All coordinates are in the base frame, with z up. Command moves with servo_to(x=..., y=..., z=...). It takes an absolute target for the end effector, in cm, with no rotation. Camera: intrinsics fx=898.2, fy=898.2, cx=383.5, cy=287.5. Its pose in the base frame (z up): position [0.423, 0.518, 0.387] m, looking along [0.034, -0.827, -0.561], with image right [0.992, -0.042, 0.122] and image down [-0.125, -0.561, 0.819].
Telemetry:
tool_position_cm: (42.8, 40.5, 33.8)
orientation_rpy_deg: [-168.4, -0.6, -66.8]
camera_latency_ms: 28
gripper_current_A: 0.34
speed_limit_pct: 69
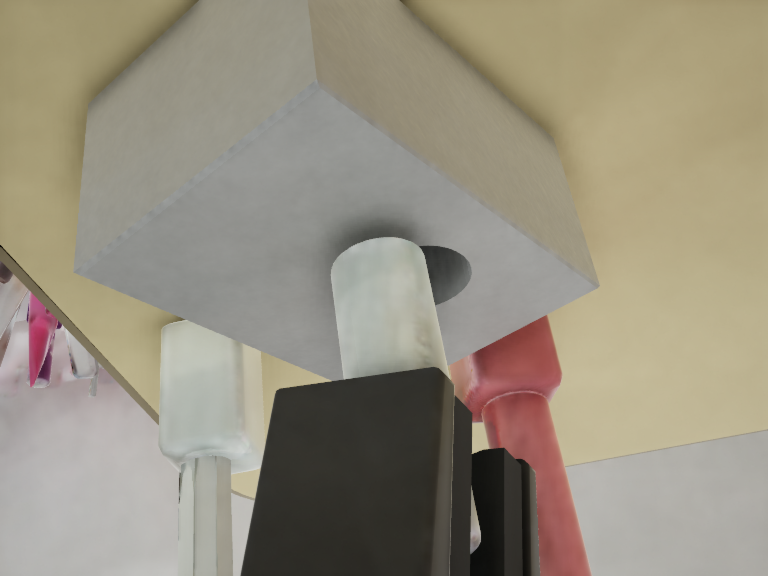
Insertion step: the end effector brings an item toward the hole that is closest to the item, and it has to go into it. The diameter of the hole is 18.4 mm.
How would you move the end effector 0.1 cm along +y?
servo_to(x=42.8, y=40.6, z=33.8)
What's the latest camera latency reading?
28 ms
